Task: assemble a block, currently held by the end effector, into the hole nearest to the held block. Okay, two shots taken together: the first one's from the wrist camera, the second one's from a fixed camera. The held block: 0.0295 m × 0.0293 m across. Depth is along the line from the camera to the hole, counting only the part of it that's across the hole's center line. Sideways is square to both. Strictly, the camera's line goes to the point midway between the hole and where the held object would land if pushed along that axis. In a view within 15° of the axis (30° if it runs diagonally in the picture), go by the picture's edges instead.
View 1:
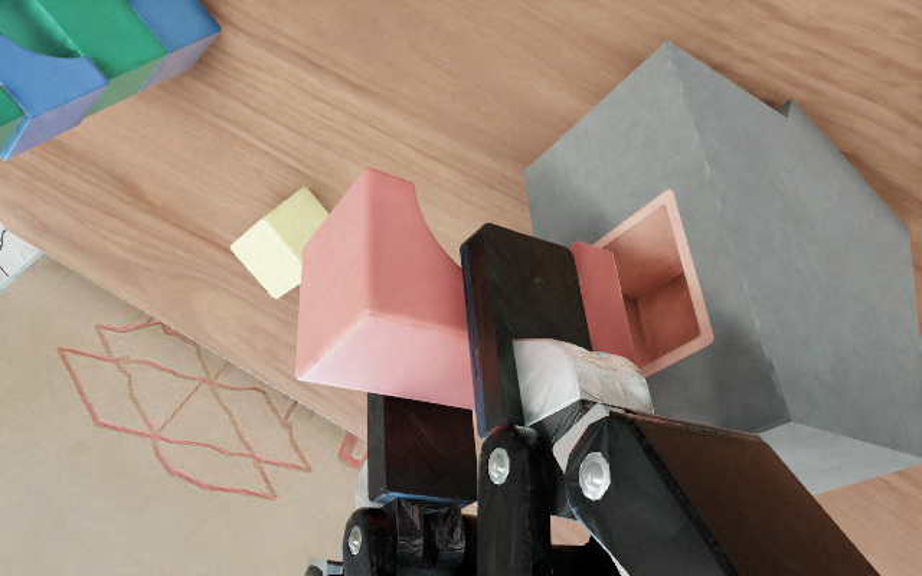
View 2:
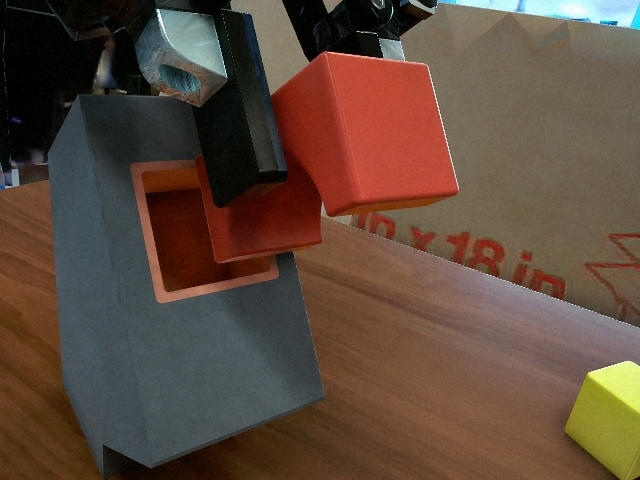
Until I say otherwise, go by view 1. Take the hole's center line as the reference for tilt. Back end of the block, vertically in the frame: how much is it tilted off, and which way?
2°, down
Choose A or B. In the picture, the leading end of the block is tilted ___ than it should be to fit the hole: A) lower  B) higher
B
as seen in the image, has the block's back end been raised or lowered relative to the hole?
it's been lowered.
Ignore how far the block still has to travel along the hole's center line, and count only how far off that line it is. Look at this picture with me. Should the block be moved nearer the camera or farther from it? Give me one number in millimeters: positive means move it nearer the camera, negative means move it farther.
+8.0 mm
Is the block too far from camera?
Yes
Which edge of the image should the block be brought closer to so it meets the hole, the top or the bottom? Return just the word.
top
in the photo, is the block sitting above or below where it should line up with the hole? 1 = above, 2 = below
2
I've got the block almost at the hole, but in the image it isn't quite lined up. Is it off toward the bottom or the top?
bottom
